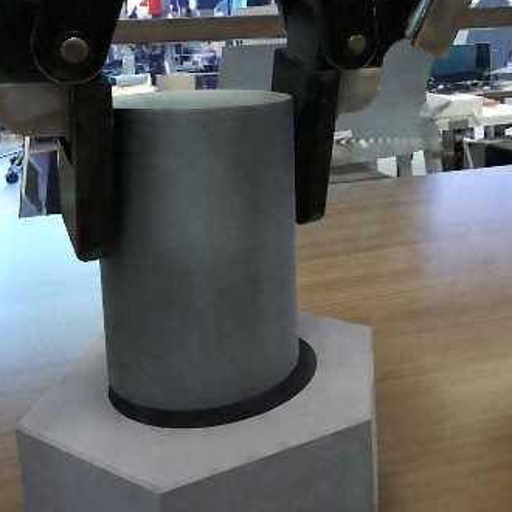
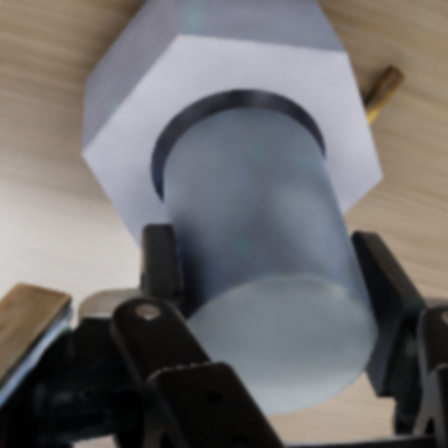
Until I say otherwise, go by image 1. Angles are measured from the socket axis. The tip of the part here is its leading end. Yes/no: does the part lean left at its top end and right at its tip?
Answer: no
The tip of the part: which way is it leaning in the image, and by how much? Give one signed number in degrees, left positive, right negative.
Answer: 1.8°
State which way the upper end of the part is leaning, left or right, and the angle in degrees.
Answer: Right, 1.8 degrees
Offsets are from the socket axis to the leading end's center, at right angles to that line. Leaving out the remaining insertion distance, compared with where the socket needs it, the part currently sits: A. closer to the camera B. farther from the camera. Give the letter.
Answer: B
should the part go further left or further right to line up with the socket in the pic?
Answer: further right
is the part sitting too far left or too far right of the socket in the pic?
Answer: too far left
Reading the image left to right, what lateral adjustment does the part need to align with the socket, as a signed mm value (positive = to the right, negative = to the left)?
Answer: +2.0 mm
